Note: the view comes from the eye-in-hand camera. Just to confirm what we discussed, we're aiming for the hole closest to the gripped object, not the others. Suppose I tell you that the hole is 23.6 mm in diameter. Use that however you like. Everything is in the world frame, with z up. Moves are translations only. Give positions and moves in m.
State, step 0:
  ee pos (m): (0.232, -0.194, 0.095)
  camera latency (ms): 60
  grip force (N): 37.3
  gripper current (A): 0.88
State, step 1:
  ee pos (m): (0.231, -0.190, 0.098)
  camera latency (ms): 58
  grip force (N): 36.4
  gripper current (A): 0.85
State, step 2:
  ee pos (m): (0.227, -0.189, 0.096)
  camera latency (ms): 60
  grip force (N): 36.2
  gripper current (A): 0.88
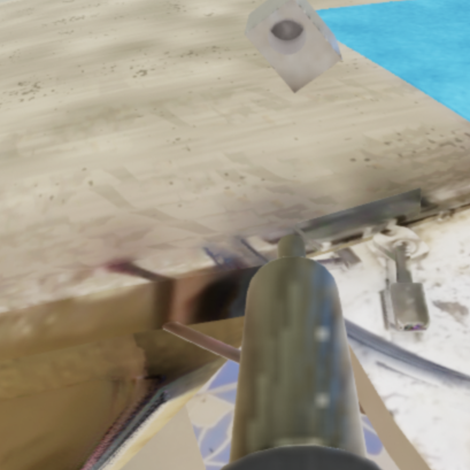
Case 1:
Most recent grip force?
36.2 N
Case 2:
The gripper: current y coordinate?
-0.189 m
